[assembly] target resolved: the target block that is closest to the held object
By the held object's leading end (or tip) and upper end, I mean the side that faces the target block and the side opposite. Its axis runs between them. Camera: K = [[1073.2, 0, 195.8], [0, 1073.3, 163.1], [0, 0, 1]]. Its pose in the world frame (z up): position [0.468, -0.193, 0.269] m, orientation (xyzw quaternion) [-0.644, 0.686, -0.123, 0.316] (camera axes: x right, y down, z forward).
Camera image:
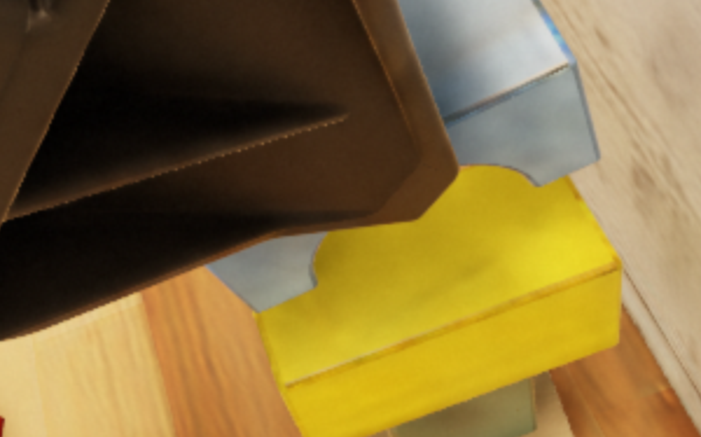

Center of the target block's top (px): (417, 258)
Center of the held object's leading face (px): (392, 169)
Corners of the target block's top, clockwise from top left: (230, 252), (546, 132), (628, 264), (277, 394)
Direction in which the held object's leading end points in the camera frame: [0.42, 0.46, 0.78]
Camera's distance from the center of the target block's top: 18.8 cm
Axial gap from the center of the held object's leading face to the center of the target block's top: 12.7 mm
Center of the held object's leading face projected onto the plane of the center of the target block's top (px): (401, 211)
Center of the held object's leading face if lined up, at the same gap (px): (408, 218)
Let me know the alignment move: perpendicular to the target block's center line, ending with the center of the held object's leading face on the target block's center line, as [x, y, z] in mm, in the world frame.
[-10.0, -1.8, 0.0]
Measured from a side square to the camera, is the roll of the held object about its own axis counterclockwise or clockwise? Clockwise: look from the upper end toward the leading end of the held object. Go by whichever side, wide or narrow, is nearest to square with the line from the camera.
Clockwise
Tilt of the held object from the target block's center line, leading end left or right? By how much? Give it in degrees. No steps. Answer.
9 degrees right
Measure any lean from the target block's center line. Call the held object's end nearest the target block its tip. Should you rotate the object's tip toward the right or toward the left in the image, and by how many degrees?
Toward the left, 9°
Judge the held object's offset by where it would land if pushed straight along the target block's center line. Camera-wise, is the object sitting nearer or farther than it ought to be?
farther
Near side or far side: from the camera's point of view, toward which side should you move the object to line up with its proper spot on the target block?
Near side
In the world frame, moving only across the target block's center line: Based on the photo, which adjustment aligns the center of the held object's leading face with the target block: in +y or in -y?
-y
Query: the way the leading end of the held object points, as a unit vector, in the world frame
[0.11, -0.15, -0.98]
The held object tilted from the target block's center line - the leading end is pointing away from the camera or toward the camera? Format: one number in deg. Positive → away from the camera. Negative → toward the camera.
+5
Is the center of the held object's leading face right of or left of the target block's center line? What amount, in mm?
0.8 mm left
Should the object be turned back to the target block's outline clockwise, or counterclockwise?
counterclockwise
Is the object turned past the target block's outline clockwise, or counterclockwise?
clockwise
